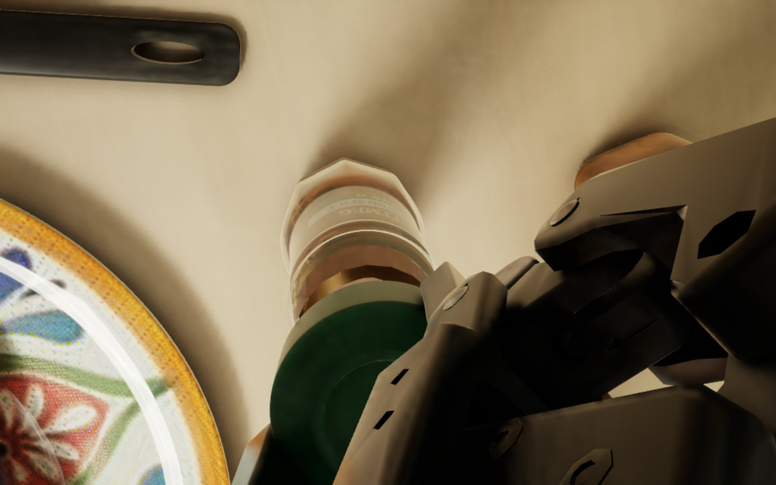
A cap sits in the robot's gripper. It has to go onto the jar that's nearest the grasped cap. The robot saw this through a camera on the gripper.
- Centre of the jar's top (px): (370, 339)
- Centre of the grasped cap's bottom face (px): (380, 378)
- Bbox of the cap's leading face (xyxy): [277, 279, 481, 471]
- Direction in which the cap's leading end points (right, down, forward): [-0.06, -0.24, 0.97]
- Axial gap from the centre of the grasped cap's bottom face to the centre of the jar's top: 33.0 mm
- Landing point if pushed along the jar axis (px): (369, 318)
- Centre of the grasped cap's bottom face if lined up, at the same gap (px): (381, 402)
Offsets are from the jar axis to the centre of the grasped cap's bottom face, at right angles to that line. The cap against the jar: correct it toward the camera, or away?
away
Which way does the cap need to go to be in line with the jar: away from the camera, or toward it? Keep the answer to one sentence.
It needs to go away from the camera.
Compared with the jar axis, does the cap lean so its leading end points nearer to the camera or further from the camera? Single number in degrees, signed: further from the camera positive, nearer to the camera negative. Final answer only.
2
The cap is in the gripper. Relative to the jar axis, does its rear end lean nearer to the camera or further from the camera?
Nearer
